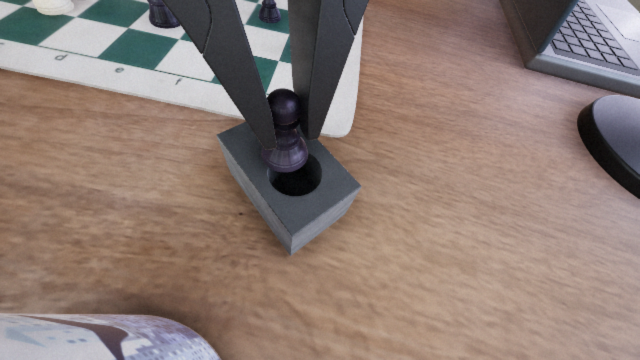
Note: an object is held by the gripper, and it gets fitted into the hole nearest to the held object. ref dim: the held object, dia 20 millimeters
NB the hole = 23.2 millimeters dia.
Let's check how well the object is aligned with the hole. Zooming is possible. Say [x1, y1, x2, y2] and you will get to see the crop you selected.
[160, 40, 340, 220]
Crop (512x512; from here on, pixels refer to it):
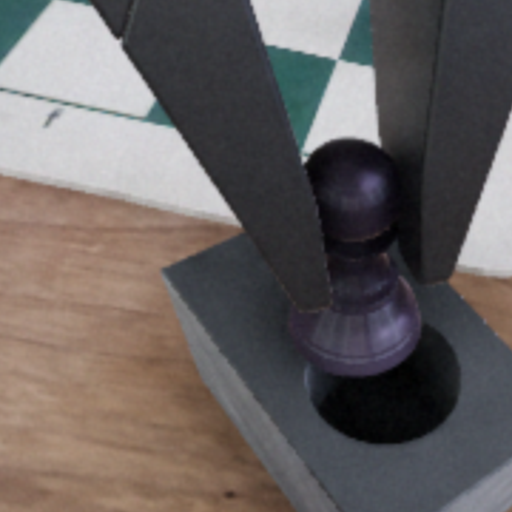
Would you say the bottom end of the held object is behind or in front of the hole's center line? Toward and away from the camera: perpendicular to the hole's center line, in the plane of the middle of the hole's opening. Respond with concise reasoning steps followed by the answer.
Lower end at (355, 323), hole at (384, 374)
Gap along the axis ≈ 0.8 mm
Pushed straight in, it lands at (355, 326)
Its miss has a component of 46.3 px away from the viewer
Scale that way ≈ 5.51 px/mm
Offset = 46.3 / 5.51 = 8.4 mm
Answer: Behind
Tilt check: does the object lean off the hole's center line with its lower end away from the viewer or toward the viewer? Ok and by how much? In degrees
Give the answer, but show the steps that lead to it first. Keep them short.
If it were straight, the object would be seen about 36° from end-on
It's seen about 39° from end-on
Its back end leans 39 - 36 = 3° away from the viewer, so its lower end points toward the viewer
Answer: Toward, 3 degrees
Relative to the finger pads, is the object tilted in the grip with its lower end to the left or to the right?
Left
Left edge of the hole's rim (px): (305, 370)
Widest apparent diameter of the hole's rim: 157 px
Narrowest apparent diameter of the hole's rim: 132 px
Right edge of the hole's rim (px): (461, 377)
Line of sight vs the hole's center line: 32 degrees
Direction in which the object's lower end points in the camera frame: [-0.10, 0.53, 0.84]
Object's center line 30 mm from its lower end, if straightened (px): (356, 169)
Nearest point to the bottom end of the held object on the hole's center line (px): (384, 371)
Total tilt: 3 degrees
